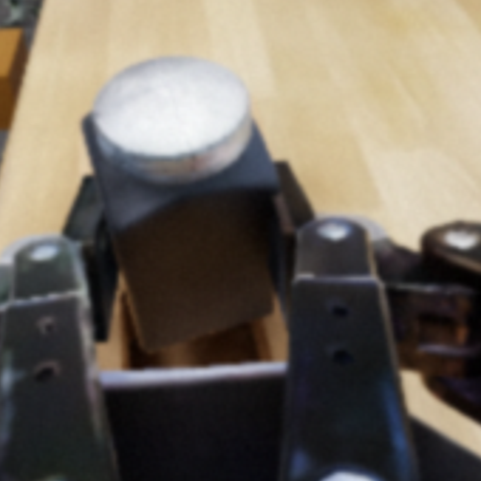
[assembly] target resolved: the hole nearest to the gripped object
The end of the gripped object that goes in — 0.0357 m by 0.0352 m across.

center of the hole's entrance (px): (193, 342)
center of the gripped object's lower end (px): (189, 275)
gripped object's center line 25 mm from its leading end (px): (184, 221)
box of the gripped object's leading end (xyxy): [110, 207, 278, 357]
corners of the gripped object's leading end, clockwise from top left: (110, 241), (229, 207), (278, 314), (143, 357)
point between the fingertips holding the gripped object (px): (187, 204)
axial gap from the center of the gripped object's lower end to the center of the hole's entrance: 3.5 mm
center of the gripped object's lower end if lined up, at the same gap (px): (193, 334)
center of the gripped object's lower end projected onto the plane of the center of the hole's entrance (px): (190, 284)
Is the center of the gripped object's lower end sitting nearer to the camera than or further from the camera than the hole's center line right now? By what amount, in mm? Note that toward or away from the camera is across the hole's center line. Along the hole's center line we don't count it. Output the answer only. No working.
further, 17.9 mm
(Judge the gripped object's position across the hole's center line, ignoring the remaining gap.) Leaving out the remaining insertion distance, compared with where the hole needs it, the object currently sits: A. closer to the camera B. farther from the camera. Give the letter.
B
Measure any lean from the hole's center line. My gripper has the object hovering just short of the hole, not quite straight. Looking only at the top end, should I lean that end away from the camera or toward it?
Away from the camera.
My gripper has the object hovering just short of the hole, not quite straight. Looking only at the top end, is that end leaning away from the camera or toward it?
Toward the camera.
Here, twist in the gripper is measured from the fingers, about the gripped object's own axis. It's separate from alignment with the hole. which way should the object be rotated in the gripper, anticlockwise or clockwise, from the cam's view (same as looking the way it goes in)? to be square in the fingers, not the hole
clockwise
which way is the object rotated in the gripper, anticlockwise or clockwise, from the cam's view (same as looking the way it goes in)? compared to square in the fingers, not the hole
anticlockwise
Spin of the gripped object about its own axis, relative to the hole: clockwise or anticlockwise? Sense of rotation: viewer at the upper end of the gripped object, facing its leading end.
anticlockwise
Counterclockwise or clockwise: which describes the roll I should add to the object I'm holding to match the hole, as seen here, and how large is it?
Clockwise, 11°.
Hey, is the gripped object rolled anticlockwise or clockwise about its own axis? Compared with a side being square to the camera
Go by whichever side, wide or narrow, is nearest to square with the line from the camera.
anticlockwise
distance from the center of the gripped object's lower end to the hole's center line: 17.9 mm
